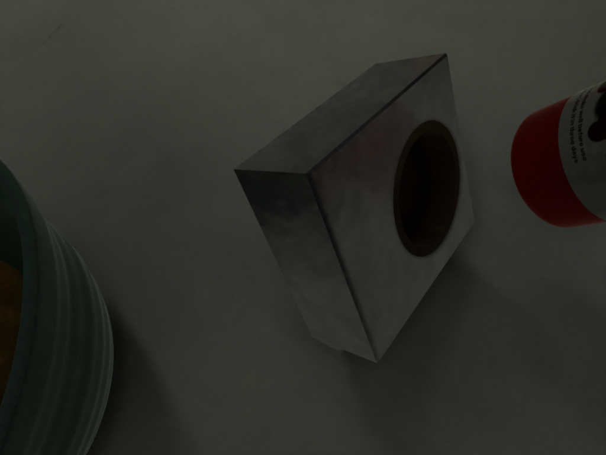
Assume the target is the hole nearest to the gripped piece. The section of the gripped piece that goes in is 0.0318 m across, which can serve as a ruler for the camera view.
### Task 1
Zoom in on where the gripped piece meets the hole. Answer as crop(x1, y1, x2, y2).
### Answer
crop(276, 0, 606, 330)
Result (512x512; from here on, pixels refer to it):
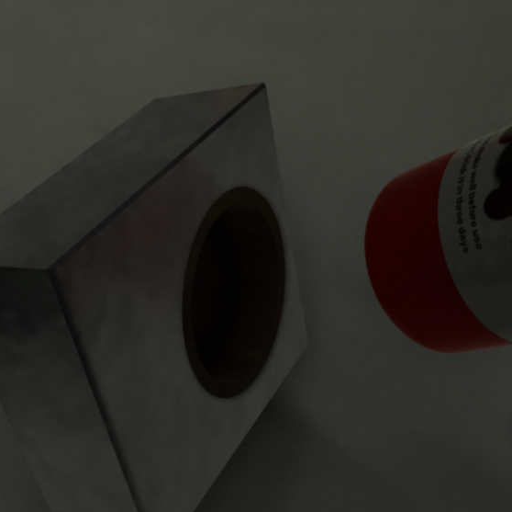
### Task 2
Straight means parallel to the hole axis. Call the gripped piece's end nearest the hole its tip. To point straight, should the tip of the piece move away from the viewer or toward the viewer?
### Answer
toward
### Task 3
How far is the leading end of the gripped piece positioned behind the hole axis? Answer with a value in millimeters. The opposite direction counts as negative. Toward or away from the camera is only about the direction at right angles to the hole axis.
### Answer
12.8
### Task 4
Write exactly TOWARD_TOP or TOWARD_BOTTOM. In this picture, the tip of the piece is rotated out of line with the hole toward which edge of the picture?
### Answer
TOWARD_BOTTOM
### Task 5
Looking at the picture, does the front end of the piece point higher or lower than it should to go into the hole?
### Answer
lower
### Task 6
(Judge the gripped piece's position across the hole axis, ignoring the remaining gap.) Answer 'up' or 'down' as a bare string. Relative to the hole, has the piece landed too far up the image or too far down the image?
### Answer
up
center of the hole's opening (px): [239, 294]
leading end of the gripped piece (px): [420, 265]
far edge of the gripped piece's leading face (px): [474, 260]
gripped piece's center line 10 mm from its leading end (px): [477, 249]
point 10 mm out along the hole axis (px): [291, 298]
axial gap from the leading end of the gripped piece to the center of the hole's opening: 26.7 mm
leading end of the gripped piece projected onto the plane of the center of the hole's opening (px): [272, 260]
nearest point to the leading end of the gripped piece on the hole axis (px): [392, 305]
